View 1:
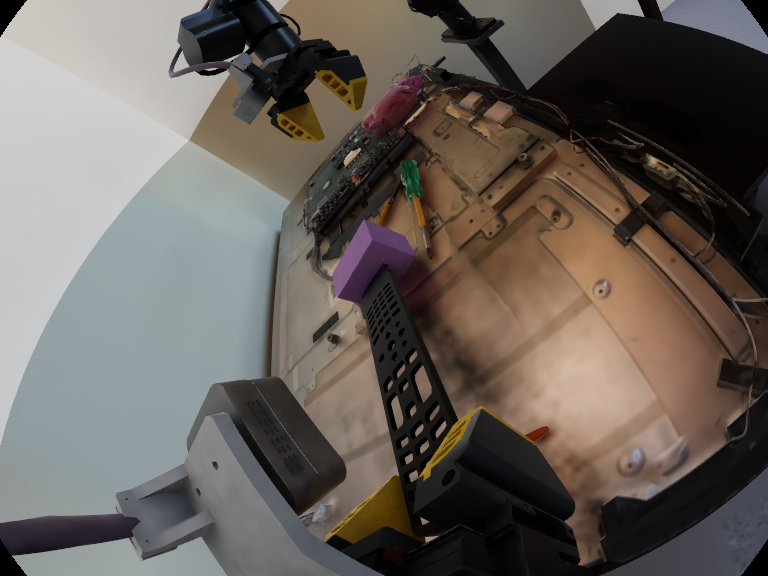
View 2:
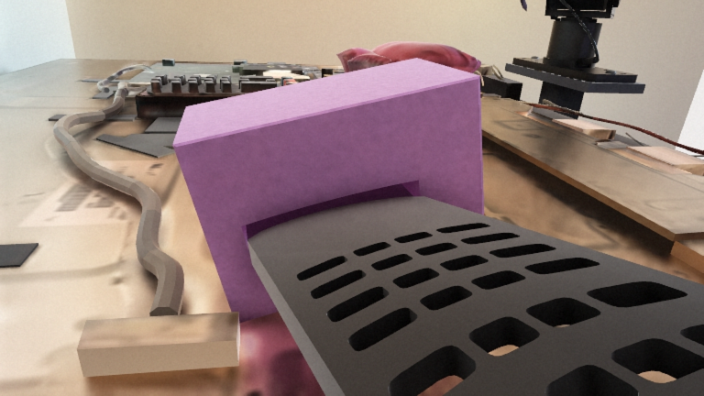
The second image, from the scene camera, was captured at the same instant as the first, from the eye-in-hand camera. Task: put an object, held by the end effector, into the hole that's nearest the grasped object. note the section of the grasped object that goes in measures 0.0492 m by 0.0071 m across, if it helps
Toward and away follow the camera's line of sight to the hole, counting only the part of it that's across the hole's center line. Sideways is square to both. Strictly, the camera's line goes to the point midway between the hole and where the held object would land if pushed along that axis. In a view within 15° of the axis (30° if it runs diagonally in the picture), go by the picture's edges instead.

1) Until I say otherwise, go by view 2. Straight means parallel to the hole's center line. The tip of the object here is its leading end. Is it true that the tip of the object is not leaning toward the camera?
Yes

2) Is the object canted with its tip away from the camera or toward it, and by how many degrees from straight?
Tip away from the camera, 8°

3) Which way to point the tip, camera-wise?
Toward the camera.

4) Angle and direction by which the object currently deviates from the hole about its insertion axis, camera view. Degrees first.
5° clockwise

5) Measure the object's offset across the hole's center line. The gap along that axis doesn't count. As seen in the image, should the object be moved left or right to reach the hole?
Right

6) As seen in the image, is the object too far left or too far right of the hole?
Too far left

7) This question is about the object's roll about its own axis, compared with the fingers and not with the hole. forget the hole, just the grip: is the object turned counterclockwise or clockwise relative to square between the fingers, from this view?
counterclockwise

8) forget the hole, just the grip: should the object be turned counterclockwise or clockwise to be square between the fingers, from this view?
clockwise

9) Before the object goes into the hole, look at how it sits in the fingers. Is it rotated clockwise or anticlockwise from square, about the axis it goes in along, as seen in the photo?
It's rotated anticlockwise from square.

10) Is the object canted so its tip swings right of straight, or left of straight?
Left

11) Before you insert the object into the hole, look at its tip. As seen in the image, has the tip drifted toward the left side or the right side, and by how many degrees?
The left side, 12 degrees

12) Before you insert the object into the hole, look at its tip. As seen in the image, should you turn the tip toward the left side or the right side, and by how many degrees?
The right side, 12 degrees

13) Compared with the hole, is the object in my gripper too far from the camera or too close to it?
It's too far from the camera.
